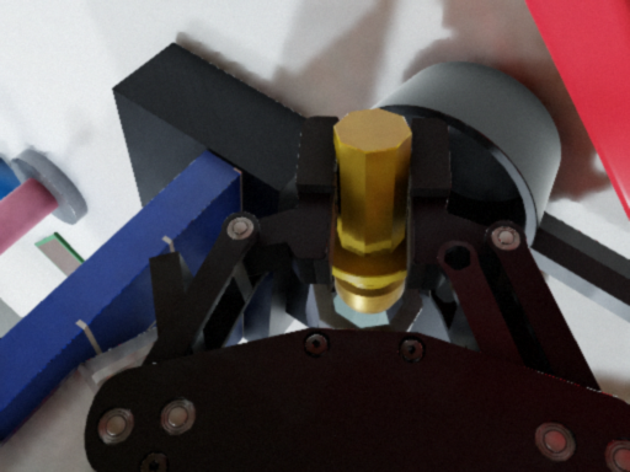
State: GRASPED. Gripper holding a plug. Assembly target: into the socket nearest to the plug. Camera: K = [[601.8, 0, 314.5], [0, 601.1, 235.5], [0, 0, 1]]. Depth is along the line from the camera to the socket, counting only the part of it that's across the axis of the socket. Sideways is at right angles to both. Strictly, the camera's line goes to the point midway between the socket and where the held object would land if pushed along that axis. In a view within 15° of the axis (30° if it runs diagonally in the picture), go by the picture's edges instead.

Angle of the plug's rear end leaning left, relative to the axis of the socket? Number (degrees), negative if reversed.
12
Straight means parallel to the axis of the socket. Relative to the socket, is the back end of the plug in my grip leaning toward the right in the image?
No
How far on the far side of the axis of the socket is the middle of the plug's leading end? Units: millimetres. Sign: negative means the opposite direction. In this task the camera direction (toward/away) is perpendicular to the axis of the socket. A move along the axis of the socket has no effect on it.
-2
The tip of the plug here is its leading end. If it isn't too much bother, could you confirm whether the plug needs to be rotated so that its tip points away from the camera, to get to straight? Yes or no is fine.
Yes
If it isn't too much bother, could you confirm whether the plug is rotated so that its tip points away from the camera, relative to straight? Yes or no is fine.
No
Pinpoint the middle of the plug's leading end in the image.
(369, 292)
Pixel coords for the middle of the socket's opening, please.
(367, 292)
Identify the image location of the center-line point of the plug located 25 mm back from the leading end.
(370, 224)
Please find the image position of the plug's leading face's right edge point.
(398, 299)
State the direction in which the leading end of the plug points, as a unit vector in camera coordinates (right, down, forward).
[0.05, 0.71, 0.70]
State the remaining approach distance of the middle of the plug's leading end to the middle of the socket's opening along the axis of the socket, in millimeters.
4 mm
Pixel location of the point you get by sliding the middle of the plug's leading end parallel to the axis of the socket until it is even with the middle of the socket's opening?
(367, 298)
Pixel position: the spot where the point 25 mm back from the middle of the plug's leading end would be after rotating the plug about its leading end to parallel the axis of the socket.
(387, 243)
